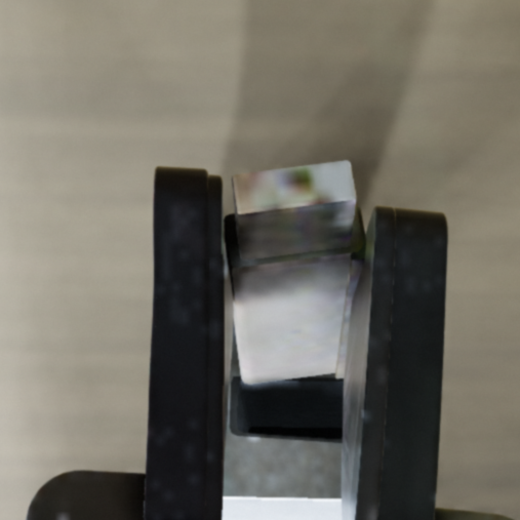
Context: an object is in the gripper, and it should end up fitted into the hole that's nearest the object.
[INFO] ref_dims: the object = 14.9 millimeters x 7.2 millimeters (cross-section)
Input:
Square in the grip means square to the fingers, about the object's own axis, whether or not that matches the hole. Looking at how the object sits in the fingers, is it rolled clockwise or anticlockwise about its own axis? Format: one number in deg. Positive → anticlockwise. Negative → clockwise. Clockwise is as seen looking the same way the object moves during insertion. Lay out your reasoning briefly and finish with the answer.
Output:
Across its leading end, its midline runs from (239, 367) to (345, 353)
Square in the fingers, that would run from (239, 359) to (346, 361)
So it's rolled about 9° anticlockwise
So: 9
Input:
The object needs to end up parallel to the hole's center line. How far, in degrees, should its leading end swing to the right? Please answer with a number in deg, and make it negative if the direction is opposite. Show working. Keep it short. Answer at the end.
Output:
Leading end at (292, 360)
50 mm back along its center line: (295, 202)
If it were straight, that would be at (284, 218)
The difference has a component of 12.5 px to the right
At about 10.06 px/mm, that's 12.5 / 10.06 = 1.2 mm
Its back end leans asin(1.2 / 50) = 1° that way, so its leading end points to the left
So: 1
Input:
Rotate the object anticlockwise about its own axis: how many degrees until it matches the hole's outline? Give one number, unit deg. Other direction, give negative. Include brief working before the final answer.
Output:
Across its leading end, its midline runs from (239, 367) to (345, 353)
Matched to the hole, that would run from (239, 359) to (346, 361)
So it's rolled about 9° anticlockwise
So: -9
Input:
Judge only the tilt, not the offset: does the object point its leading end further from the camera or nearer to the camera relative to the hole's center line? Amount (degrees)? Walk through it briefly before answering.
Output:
If it were straight, the object would be seen about 16° from end-on
It's seen about 18° from end-on
Its back end leans 18 - 16 = 2° further from the camera, so its leading end points nearer to the camera
So: 2 degrees nearer
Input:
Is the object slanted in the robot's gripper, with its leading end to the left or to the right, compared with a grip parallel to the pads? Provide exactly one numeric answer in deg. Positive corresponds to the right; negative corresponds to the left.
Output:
2
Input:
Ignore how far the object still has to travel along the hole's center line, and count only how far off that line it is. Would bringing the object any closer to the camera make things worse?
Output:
No
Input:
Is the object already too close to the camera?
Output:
No
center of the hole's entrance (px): (294, 409)
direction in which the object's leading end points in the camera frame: [0.02, 0.32, 0.95]
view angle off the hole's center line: 14 degrees
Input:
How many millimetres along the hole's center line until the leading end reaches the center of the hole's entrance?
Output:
Can't tell exactly when looking along the axis: probably 0 to 6 mm. A side view would help.
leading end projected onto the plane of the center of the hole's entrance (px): (293, 367)
